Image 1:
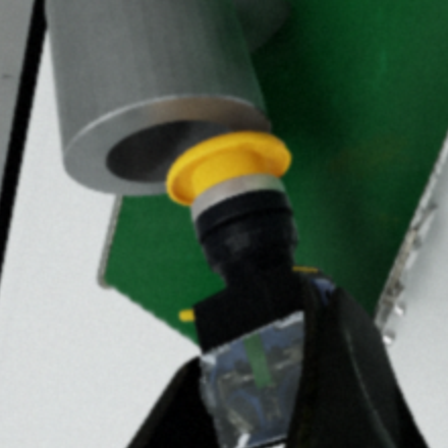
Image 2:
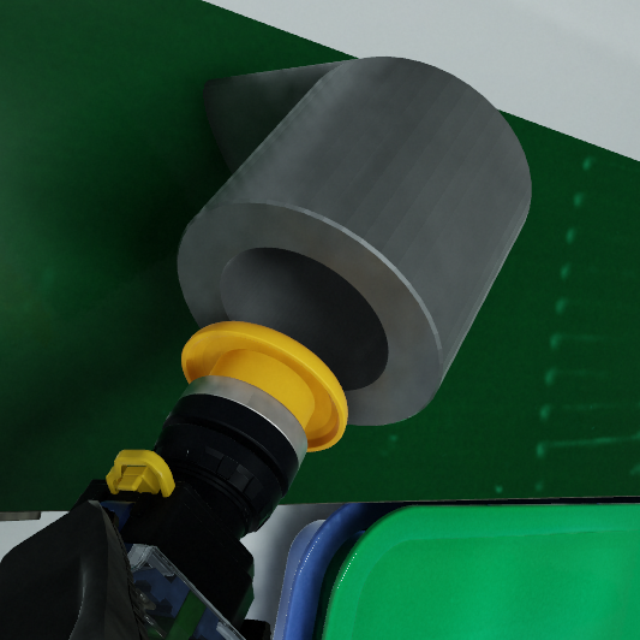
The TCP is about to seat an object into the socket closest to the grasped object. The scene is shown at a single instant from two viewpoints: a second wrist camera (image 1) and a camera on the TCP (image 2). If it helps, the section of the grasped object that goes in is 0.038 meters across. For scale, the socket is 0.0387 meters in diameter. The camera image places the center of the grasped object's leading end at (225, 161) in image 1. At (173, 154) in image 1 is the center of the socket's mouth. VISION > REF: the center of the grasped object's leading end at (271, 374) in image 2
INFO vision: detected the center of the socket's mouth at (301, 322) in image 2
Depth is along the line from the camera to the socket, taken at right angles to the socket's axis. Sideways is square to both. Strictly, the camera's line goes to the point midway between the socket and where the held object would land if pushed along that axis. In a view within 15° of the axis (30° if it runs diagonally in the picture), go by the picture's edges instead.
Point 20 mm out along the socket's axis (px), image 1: (186, 216)
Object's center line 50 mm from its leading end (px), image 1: (275, 325)
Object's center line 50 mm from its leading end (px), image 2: (157, 582)
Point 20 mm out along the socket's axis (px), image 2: (252, 392)
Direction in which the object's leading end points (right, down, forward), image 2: [0.39, -0.67, 0.63]
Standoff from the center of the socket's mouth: 4.6 mm
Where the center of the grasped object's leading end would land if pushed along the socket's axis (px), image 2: (281, 359)
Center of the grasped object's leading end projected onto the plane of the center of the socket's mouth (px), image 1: (222, 148)
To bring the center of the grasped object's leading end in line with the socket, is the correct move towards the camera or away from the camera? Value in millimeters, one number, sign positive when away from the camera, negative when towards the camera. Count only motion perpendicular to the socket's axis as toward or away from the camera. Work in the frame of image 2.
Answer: -15.3
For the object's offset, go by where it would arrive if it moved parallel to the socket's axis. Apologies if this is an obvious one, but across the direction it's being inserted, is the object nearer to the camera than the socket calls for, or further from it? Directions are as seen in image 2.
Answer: further
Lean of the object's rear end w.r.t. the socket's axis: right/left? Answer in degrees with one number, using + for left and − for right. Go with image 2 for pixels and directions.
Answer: -5
